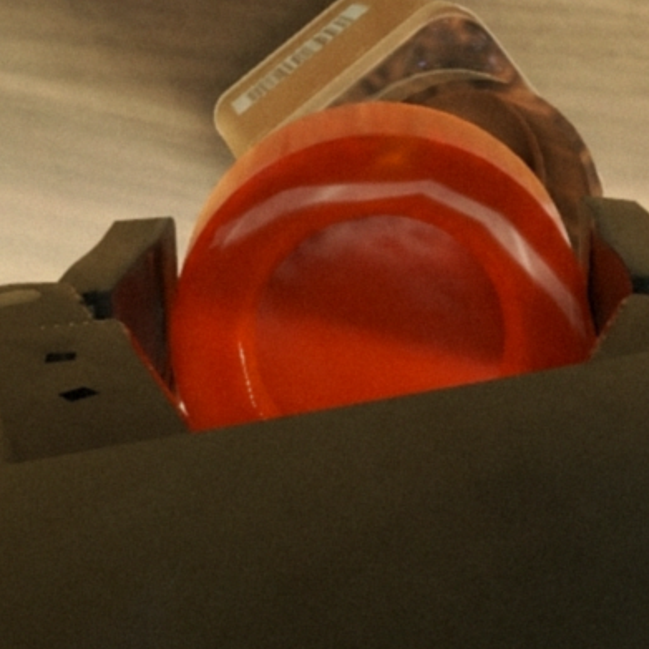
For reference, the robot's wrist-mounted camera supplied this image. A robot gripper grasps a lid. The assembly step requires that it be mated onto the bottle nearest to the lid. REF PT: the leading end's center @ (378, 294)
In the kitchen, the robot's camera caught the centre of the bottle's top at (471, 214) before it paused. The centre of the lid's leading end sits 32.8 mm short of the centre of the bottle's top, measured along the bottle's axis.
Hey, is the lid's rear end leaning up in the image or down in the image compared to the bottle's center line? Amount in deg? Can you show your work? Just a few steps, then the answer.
Leading end at (378, 294)
10 mm back along its center line: (379, 323)
If it were straight, that would be at (395, 316)
The difference has a component of 6.4 px down in the image
At about 9.23 px/mm, that's 6.4 / 9.23 = 0.7 mm
Its rear end leans asin(0.7 / 10) = 4° that way, so its leading end points up in the image
=> 4° down
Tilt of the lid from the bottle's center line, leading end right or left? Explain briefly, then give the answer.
Leading end at (378, 294)
10 mm back along its center line: (379, 323)
If it were straight, that would be at (395, 316)
The difference has a component of 15.3 px left
At about 9.25 px/mm, that's 15.3 / 9.25 = 1.7 mm
Its rear end leans asin(1.7 / 10) = 10° that way, so its leading end points right
=> right
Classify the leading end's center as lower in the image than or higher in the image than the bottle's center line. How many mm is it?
2.3 mm lower
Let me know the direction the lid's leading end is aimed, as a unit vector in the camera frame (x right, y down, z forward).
[0.00, -0.15, 0.99]
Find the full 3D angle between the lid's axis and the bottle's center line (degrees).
10
